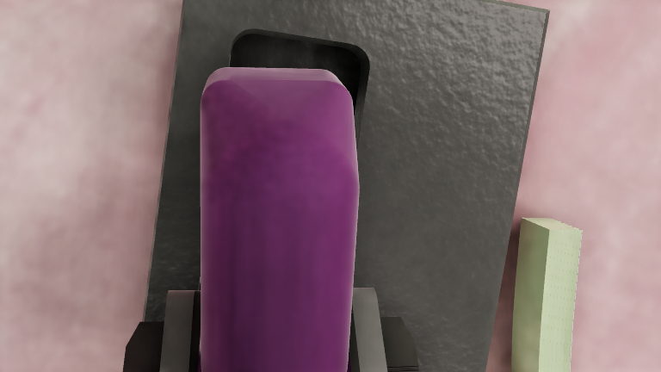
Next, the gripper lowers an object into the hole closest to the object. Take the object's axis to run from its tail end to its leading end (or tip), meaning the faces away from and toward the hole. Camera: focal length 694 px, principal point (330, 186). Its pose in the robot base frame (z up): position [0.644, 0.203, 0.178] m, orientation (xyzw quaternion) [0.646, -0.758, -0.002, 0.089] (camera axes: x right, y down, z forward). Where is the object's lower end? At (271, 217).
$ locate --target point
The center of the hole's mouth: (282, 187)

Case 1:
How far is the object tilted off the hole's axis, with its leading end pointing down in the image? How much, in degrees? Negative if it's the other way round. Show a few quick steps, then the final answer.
Leading end at (271, 217)
30 mm back along its center line: (277, 276)
If it were straight, that would be at (280, 246)
The difference has a component of 30.8 px down in the image
At about 5.7 px/mm, that's 30.8 / 5.7 = 5.4 mm
Its tail end leans asin(5.4 / 30) = 10° that way, so its leading end points up in the image
Final answer: -10
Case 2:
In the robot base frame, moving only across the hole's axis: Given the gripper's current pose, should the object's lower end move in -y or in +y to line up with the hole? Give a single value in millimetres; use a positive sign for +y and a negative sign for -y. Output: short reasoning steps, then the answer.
Move right ≈ 2.9 mm, along [-0.15, -0.99, 0.00]
Move down in the image ≈ -5.6 mm, along [-0.99, 0.15, 0.00]
y: 2.9 × -0.99 + -5.6 × 0.15 = -3.7 mm
Final answer: -3.7
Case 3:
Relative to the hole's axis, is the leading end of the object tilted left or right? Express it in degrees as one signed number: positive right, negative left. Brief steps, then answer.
Leading end at (271, 217)
30 mm back along its center line: (277, 276)
If it were straight, that would be at (280, 246)
The difference has a component of 2.8 px left
At about 5.82 px/mm, that's 2.8 / 5.82 = 0.5 mm
Its tail end leans asin(0.5 / 30) = 1° that way, so its leading end points right
Final answer: 1
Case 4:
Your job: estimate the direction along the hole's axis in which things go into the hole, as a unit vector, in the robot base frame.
[0.00, 0.00, -1.00]
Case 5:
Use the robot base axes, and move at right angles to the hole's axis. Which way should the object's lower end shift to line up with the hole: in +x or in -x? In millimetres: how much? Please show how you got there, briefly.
Move right ≈ 2.9 mm, along [-0.15, -0.99, 0.00]
Move down in the image ≈ -5.6 mm, along [-0.99, 0.15, 0.00]
x: 2.9 × -0.15 + -5.6 × -0.99 = 5.1 mm
Final answer: +x, 5.1 mm
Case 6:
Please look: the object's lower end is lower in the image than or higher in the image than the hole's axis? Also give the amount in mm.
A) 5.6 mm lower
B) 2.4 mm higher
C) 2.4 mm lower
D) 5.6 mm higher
A
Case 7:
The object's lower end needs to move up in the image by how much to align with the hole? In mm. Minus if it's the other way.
5.6
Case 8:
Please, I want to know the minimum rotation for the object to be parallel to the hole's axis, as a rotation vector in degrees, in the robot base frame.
[2, 10, 0]
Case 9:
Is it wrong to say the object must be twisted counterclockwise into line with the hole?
Yes
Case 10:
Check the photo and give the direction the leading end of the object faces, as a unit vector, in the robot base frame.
[0.18, -0.04, -0.98]
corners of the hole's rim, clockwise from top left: (234, 24), (373, 47), (328, 339), (193, 325)
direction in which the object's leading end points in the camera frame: [-0.11, -0.30, 0.95]
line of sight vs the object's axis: 20 degrees
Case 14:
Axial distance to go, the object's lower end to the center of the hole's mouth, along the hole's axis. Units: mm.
Unclear when looking along the axis: about 0 to 10 mm. A look from the side would help.
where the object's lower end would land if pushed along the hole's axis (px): (270, 212)
